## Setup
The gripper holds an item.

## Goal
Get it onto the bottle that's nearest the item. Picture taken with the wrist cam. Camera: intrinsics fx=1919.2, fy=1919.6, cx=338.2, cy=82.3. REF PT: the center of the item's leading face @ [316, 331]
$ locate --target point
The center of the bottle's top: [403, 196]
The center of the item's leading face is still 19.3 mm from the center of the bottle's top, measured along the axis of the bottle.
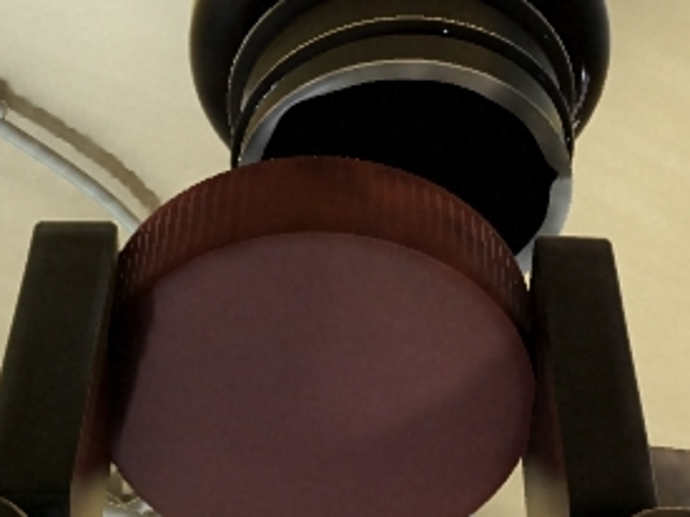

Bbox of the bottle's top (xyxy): [235, 63, 572, 315]
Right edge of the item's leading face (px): [532, 328]
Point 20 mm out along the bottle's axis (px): [408, 338]
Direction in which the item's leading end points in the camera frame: [0.00, -0.54, 0.84]
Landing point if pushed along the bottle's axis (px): [319, 195]
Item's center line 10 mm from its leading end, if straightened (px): [314, 411]
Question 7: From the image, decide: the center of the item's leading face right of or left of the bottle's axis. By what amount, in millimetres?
8.7 mm left
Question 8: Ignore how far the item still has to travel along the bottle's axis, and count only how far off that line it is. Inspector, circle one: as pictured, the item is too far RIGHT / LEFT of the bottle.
Left
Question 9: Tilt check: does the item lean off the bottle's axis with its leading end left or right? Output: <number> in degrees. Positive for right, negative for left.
-1
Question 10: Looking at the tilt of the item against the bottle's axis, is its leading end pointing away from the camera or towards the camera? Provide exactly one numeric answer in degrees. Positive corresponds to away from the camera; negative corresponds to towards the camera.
6
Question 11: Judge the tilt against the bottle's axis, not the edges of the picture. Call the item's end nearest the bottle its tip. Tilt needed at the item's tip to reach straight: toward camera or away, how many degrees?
Toward, 6°
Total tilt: 6°
